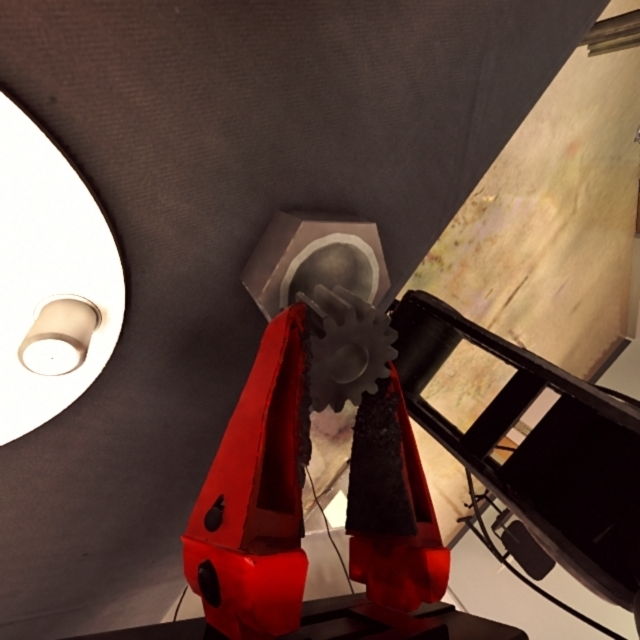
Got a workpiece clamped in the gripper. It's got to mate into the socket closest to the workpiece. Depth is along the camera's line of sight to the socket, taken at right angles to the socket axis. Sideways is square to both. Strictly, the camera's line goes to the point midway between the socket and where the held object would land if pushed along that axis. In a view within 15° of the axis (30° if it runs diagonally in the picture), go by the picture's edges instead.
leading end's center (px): (319, 332)
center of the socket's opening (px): (333, 292)
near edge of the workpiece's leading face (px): (282, 304)
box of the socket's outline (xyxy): [287, 242, 372, 335]
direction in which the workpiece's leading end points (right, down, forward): [-0.41, -0.39, 0.83]
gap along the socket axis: 0.0099 m
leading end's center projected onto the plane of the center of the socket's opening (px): (308, 321)
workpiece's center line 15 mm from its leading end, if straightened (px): (338, 351)

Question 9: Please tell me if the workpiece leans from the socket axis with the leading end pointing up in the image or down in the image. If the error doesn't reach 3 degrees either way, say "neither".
neither

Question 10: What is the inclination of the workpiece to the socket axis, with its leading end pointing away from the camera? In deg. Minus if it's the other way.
7

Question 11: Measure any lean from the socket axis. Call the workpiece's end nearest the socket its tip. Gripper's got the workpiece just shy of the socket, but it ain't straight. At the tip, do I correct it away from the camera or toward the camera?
Toward
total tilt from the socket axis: 7 degrees
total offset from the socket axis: 0.0170 m
